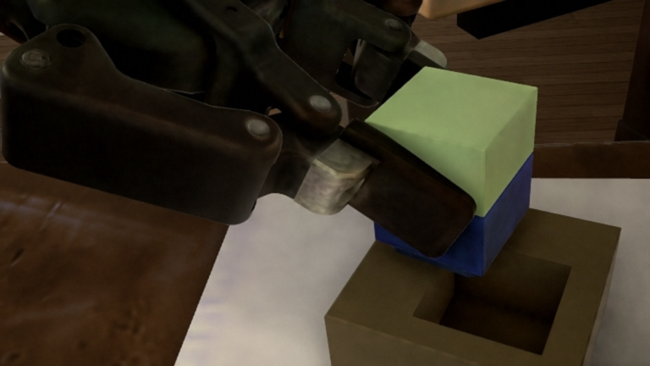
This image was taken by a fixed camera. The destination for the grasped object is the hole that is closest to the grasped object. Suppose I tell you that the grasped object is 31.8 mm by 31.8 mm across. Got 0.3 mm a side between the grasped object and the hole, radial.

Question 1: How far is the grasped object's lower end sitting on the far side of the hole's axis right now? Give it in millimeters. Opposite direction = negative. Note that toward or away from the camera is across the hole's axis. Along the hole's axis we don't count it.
19
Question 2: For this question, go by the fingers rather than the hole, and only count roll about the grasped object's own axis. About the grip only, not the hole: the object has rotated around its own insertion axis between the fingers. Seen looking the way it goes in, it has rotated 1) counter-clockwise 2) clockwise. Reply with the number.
2
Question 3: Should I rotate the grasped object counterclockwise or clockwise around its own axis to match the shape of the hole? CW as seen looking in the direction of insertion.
Counterclockwise
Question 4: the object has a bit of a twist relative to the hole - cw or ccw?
cw
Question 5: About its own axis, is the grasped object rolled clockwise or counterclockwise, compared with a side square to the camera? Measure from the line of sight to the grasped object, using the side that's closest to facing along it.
Clockwise
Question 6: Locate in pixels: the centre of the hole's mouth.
(494, 290)
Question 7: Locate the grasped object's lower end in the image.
(452, 236)
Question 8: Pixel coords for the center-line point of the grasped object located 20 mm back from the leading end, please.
(452, 179)
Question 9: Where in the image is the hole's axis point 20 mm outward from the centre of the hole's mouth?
(497, 231)
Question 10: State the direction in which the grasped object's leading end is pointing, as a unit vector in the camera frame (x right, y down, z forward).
[0.11, 0.81, 0.58]
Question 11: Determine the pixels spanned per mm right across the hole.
4.0
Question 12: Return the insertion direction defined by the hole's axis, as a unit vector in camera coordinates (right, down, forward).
[0.10, 0.80, 0.59]
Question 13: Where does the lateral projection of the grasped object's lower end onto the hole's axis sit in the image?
(494, 286)
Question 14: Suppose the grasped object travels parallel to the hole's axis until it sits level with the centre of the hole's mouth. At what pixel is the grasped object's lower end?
(452, 240)
